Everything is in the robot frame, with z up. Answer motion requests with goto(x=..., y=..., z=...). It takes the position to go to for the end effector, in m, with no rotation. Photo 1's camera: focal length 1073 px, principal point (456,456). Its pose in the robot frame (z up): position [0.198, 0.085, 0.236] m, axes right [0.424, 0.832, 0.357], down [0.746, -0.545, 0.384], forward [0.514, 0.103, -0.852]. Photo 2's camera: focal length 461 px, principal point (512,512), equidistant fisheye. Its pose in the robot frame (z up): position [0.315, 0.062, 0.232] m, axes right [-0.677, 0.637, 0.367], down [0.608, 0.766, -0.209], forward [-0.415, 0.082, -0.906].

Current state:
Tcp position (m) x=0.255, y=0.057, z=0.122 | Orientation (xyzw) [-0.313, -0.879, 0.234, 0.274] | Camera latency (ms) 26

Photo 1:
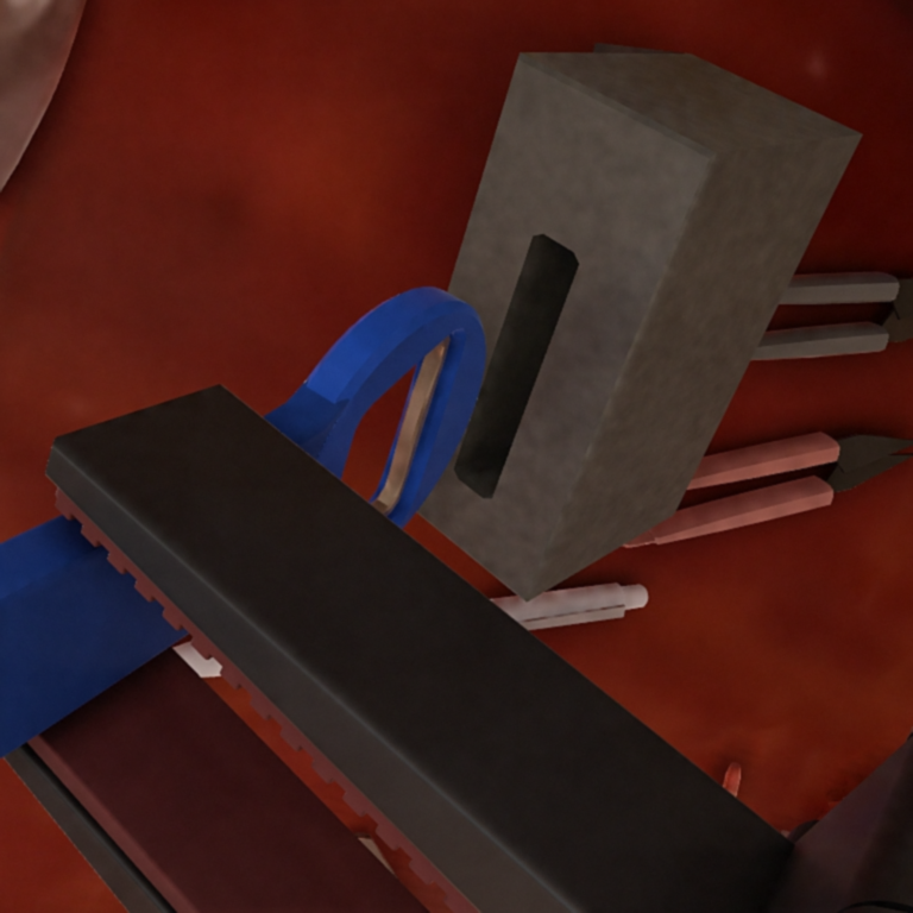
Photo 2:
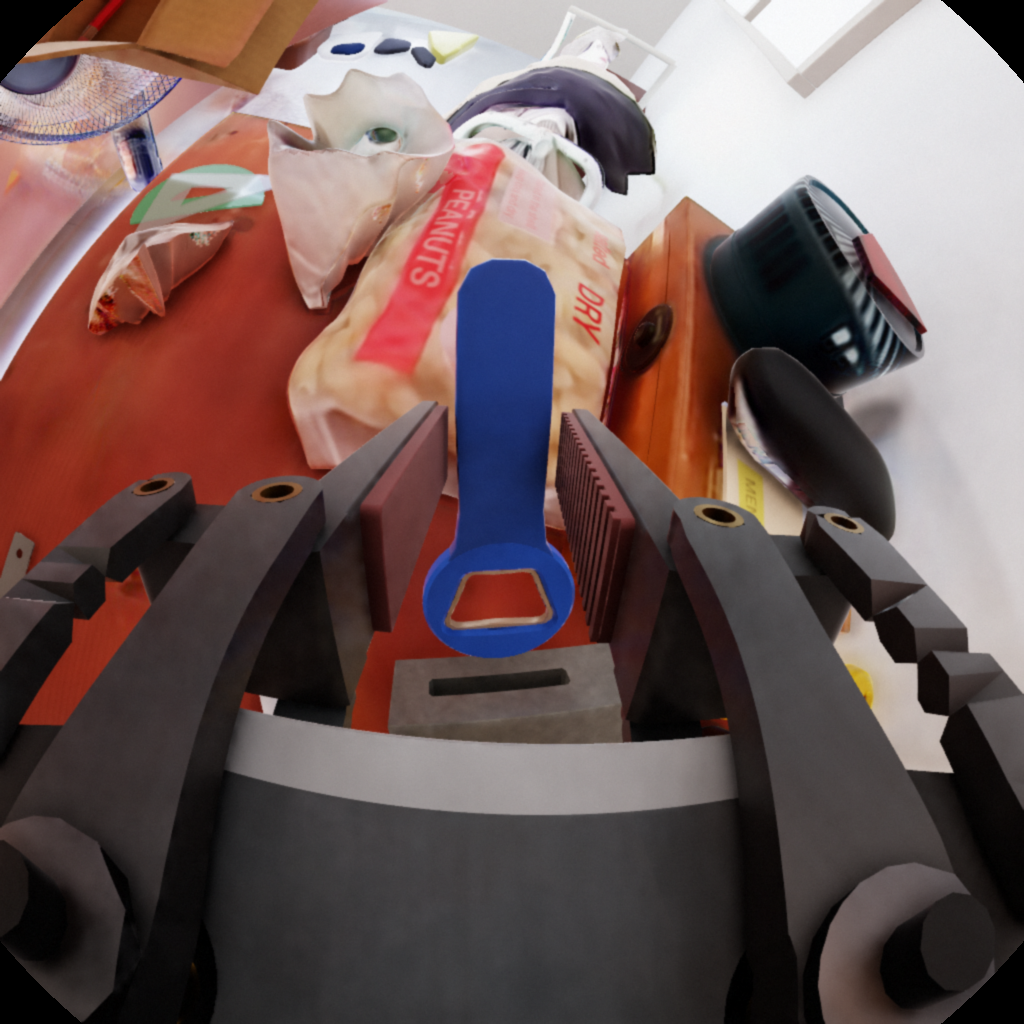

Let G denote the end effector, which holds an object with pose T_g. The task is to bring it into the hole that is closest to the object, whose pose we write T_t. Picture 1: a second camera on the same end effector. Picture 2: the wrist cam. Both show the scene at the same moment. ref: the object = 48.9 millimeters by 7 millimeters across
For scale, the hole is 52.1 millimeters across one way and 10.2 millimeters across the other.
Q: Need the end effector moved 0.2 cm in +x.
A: goto(x=0.257, y=0.057, z=0.122)
